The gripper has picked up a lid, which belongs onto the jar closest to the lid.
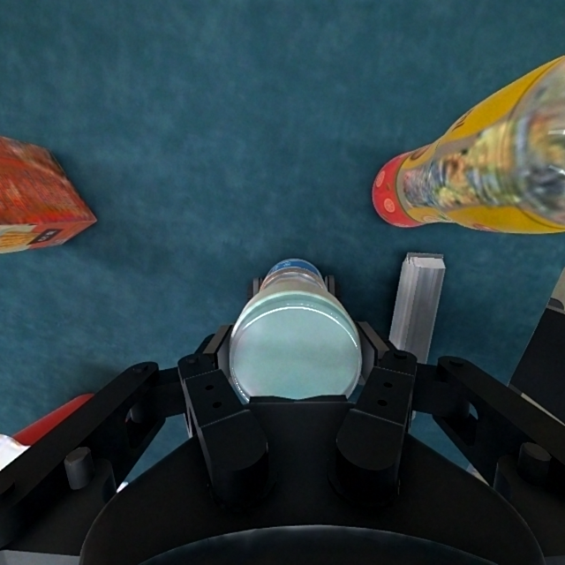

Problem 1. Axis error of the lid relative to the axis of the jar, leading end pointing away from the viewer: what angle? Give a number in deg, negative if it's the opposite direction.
1
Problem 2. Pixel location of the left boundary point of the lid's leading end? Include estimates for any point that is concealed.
(236, 337)
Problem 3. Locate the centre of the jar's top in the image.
(293, 312)
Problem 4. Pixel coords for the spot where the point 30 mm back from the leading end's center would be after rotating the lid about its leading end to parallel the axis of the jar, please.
(293, 364)
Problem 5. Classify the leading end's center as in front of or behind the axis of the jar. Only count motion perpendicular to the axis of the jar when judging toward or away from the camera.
In front
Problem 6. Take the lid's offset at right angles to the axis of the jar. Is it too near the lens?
Yes
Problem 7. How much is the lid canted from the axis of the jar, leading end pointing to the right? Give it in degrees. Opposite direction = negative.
-1
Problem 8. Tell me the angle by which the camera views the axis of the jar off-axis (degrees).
20 deg
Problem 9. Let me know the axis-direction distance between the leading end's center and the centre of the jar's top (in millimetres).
60.6 mm
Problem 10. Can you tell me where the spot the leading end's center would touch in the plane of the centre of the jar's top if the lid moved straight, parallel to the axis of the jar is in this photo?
(293, 305)
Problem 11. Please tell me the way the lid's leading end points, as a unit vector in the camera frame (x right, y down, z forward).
[0.02, -0.21, 0.98]
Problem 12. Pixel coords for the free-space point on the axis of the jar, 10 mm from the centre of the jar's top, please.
(293, 316)
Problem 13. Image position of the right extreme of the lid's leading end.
(351, 337)
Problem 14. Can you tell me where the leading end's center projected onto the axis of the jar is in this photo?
(292, 347)
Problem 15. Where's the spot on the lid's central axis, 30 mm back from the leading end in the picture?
(295, 363)
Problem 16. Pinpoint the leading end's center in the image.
(293, 337)
